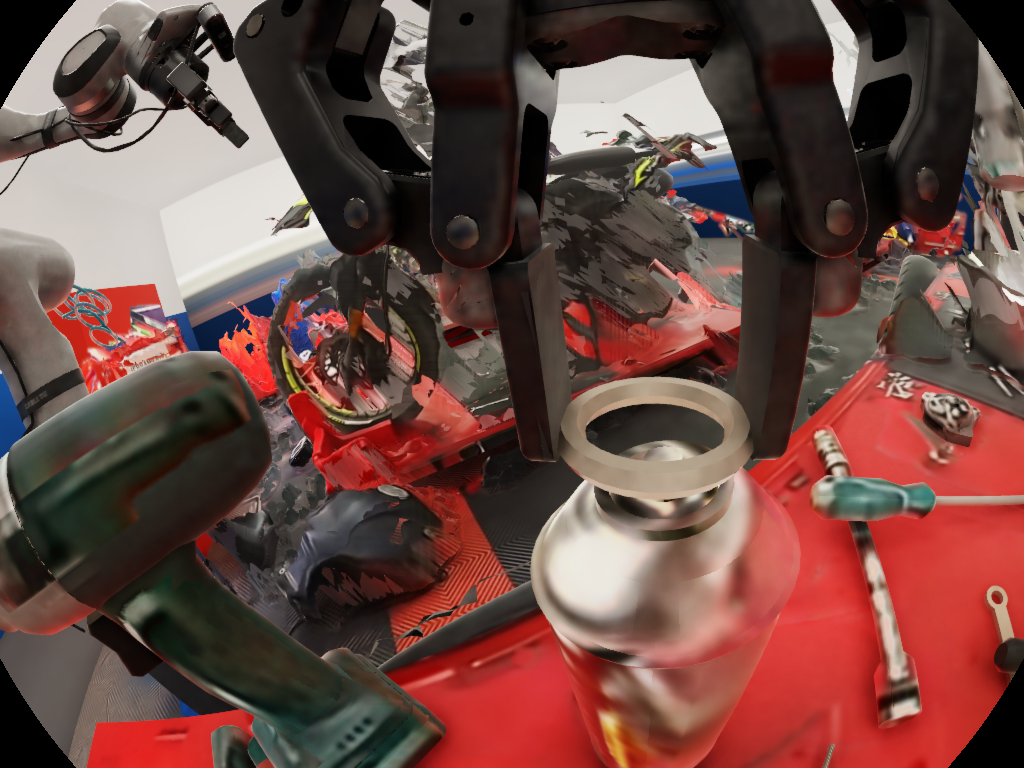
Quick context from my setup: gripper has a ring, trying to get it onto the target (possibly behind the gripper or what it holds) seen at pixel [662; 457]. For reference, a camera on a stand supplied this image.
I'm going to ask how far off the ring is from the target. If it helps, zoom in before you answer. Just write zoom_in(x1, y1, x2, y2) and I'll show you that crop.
zoom_in(490, 320, 830, 660)
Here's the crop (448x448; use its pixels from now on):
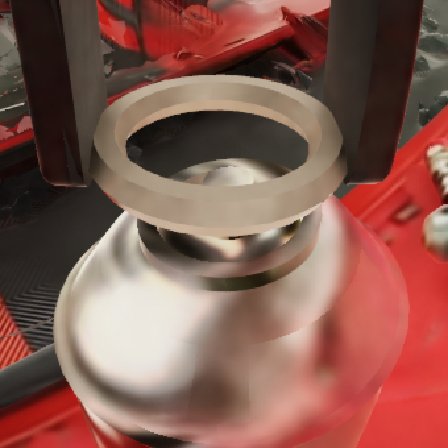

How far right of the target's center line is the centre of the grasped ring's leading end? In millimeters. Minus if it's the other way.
-1.4

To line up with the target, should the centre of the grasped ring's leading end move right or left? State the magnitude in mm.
Right, 1.4 mm

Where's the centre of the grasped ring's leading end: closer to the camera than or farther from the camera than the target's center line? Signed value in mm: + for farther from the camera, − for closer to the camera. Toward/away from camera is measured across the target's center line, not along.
3.0

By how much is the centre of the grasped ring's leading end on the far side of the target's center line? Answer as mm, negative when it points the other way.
3.0
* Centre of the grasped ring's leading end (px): (217, 156)
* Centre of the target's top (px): (227, 181)
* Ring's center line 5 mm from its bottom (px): (218, 128)
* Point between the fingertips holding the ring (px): (217, 157)
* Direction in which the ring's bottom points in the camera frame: [0.14, 0.91, 0.39]
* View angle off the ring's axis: 57.9 degrees
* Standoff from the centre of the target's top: 2.7 mm
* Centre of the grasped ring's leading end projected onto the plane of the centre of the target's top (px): (218, 170)
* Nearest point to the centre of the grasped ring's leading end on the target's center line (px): (227, 166)
